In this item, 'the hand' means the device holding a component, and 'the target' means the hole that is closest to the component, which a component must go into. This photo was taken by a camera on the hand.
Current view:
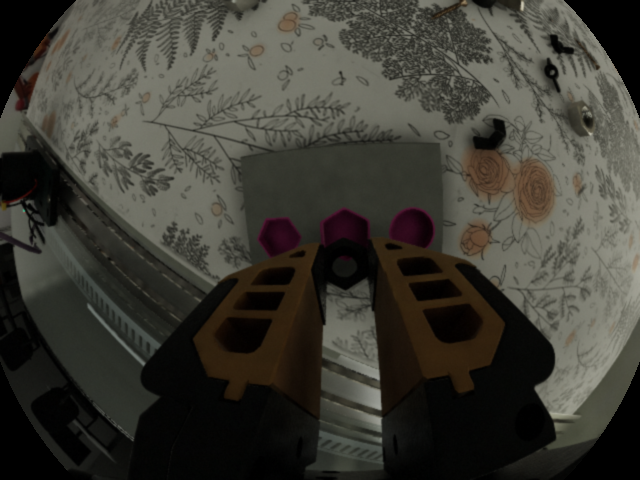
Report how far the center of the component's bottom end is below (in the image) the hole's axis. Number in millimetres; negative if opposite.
+10
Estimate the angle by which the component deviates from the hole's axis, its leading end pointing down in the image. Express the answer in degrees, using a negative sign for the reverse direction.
+31
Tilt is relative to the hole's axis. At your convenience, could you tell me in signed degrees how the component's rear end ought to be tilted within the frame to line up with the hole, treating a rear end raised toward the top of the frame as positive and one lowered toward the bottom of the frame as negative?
-31°
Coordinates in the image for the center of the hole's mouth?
(345, 234)
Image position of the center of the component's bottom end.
(344, 268)
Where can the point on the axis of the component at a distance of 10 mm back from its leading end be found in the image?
(344, 262)
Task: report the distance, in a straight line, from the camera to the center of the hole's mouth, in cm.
10.8 cm
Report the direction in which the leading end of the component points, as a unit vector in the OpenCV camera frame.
[0.12, 0.33, 0.94]
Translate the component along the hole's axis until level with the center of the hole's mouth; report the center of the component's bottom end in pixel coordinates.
(345, 256)
